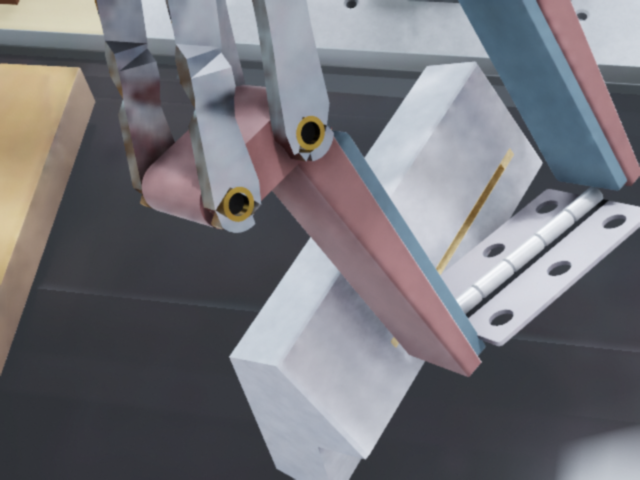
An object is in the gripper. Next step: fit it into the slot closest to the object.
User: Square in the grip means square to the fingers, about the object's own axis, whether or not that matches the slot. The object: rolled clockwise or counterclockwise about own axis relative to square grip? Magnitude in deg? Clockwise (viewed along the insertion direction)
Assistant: Clockwise, 9°

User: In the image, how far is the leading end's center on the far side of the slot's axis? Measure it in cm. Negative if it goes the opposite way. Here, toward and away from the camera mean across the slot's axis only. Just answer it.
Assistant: 0.05

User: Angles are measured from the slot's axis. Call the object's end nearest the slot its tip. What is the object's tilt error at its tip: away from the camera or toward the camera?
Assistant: The tip is off by 8° away from the camera.

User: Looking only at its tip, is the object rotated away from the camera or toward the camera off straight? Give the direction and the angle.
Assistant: Away from the camera, 8°

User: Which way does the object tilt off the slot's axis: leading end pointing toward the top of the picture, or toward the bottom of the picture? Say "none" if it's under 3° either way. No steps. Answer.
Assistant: Up

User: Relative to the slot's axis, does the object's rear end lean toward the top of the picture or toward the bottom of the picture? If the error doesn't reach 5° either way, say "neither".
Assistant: Down

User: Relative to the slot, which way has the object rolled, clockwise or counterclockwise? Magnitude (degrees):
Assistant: Clockwise, 14°

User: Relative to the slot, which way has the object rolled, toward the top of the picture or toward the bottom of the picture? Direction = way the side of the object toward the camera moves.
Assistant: Up

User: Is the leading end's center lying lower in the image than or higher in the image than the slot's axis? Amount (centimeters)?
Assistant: Lower, 0.06 cm

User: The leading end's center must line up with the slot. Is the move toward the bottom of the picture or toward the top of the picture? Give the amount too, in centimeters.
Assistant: Up, 0.06 cm

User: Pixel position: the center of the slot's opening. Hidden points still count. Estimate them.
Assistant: [455, 243]

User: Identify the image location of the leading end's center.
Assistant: [477, 247]

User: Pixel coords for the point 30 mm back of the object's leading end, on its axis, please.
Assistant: [569, 273]

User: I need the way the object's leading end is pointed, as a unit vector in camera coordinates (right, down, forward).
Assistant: [-0.54, -0.17, 0.82]

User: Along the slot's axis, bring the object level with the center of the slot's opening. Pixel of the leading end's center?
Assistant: [456, 246]

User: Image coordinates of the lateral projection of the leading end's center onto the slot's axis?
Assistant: [476, 245]
